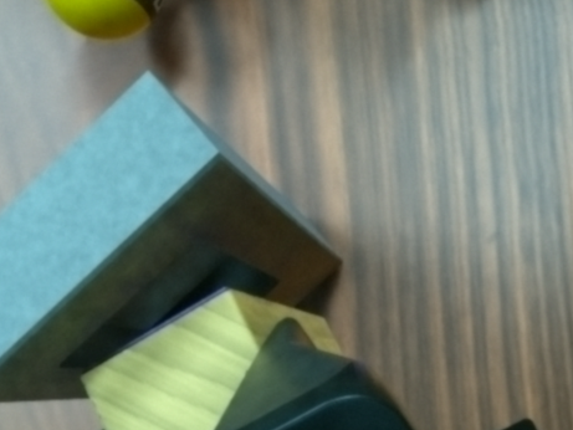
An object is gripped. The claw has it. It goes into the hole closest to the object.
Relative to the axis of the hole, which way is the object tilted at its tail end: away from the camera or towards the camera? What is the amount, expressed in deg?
0°

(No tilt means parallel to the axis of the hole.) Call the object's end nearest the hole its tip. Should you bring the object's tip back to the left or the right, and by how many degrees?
The left, 13°

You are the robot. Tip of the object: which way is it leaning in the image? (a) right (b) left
a

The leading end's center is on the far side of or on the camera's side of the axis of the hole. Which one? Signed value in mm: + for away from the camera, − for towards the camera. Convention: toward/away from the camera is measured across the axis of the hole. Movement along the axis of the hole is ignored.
0.4

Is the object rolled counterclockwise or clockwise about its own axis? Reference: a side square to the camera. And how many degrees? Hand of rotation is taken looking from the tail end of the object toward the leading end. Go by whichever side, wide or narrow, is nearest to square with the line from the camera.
counterclockwise, 17°

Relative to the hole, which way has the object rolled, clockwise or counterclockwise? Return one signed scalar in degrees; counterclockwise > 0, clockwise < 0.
3
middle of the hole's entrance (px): (187, 317)
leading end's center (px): (217, 339)
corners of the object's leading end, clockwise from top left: (75, 372), (227, 283), (323, 314), (211, 377)
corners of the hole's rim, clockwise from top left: (56, 367), (196, 237), (281, 281), (181, 371)
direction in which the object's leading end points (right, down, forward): [-0.45, -0.88, 0.15]
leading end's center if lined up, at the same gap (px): (210, 344)
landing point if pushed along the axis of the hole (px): (194, 311)
